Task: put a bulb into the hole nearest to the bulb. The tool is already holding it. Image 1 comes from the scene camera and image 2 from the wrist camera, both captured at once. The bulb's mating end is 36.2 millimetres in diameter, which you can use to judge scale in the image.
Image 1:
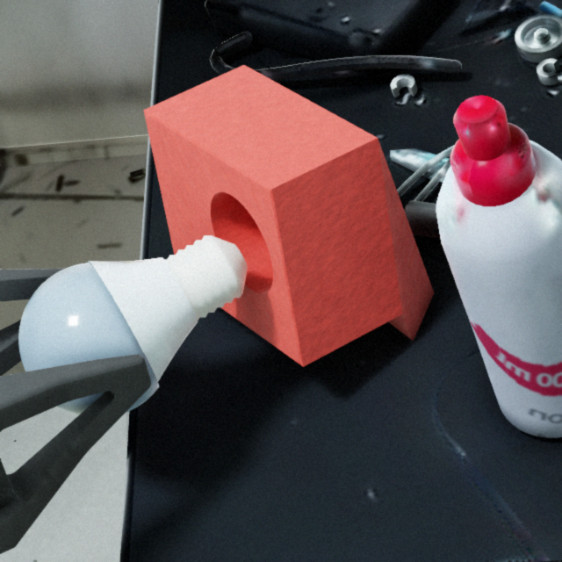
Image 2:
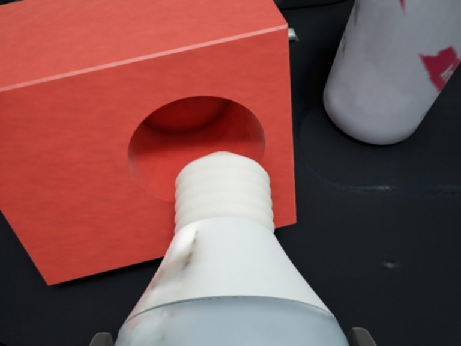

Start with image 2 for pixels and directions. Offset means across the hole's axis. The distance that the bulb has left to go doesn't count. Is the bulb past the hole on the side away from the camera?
Yes

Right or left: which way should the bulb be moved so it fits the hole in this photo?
left

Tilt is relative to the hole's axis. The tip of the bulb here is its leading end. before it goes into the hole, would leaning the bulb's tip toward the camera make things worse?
yes

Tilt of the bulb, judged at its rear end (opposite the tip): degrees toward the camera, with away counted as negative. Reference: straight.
-11°

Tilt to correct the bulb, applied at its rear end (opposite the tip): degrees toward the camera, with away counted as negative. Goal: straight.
11°

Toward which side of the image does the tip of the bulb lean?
Right
